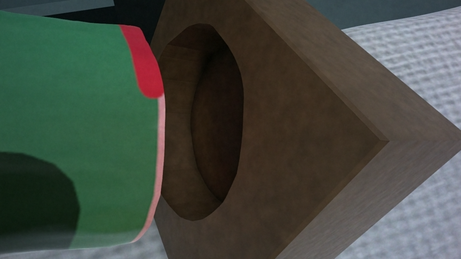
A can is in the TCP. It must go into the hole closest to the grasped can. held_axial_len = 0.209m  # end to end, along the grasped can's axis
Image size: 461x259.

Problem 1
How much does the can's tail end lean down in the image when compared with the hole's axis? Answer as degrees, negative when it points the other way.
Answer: 1
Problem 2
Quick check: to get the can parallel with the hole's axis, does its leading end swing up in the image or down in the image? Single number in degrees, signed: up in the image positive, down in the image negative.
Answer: -1
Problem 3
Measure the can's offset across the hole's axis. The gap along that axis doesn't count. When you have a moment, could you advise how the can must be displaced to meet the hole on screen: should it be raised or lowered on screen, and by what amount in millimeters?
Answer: Raised, 4.8 mm
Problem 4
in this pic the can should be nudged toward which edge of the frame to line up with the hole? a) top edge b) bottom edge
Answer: a
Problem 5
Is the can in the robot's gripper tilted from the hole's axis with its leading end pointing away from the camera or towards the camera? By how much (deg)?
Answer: 1° towards
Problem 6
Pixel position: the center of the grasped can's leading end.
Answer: (125, 133)
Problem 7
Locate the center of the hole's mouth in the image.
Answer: (184, 121)
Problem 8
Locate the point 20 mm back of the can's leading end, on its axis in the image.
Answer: (61, 133)
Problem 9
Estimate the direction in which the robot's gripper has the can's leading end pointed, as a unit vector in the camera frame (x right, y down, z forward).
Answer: [0.81, 0.00, 0.59]
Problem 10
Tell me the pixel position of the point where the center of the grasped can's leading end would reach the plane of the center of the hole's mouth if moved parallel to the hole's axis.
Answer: (183, 134)
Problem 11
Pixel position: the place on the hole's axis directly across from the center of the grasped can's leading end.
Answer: (125, 119)
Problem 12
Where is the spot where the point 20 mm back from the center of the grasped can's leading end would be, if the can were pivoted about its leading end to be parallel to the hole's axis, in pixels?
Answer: (61, 133)
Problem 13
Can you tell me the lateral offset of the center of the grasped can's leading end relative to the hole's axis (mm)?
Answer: 4.9
